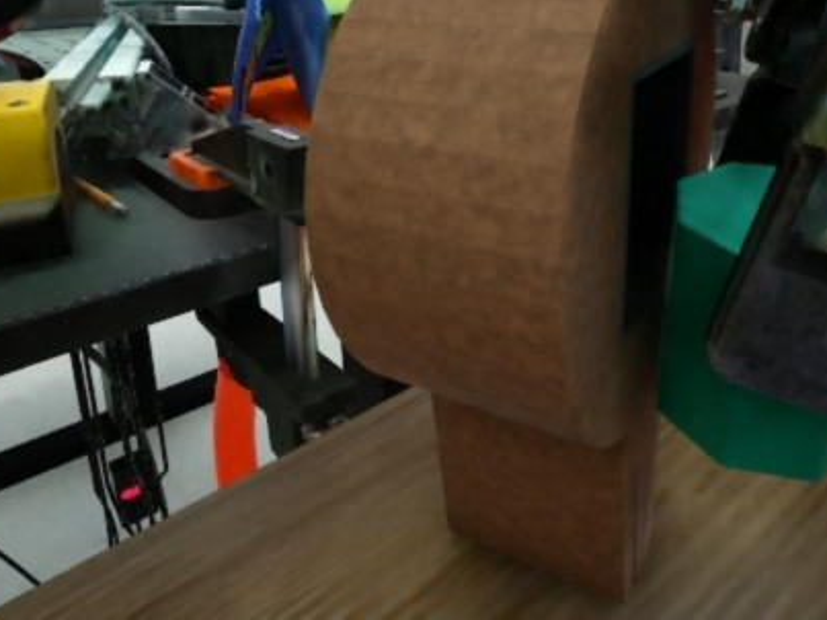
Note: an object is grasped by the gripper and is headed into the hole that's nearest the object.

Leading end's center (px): (666, 296)
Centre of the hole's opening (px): (661, 178)
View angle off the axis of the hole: 77°
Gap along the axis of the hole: 4 mm
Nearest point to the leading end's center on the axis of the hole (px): (683, 181)
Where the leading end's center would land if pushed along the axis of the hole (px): (645, 291)
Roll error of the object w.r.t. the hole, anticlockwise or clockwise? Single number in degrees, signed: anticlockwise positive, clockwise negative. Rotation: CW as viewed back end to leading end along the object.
7
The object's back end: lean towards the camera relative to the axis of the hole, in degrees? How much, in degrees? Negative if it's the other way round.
-15
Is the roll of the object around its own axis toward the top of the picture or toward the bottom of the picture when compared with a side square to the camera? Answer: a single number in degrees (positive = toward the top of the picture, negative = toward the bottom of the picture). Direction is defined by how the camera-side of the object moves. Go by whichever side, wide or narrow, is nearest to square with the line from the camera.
-35
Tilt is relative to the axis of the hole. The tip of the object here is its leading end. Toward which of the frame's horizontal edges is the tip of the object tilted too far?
Toward the bottom edge
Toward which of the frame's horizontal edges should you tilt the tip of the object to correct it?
Toward the top edge
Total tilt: 15°
